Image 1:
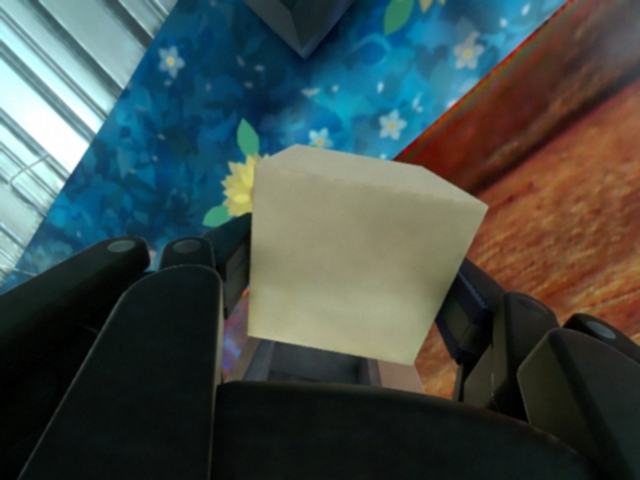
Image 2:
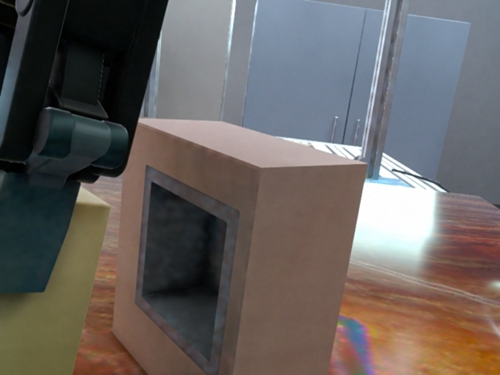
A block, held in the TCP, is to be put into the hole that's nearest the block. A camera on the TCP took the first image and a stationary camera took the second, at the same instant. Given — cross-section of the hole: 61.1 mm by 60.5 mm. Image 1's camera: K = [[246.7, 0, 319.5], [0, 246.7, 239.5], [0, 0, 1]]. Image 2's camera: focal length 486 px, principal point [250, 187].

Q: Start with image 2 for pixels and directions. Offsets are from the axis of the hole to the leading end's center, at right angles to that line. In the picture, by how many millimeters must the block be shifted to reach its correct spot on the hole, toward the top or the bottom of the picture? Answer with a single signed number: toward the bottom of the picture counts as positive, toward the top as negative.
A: +9.2 mm

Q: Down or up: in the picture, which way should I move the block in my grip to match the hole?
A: down

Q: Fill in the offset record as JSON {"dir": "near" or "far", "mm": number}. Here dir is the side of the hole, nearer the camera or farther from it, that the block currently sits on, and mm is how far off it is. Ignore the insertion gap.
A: {"dir": "near", "mm": 6.1}

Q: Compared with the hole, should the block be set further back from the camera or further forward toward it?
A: Further back

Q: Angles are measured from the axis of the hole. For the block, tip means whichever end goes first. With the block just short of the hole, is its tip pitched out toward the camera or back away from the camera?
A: Back away from the camera

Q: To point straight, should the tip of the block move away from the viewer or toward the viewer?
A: toward

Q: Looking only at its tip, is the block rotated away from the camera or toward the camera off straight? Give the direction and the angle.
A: Away from the camera, 5°

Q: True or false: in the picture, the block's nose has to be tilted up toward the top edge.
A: True
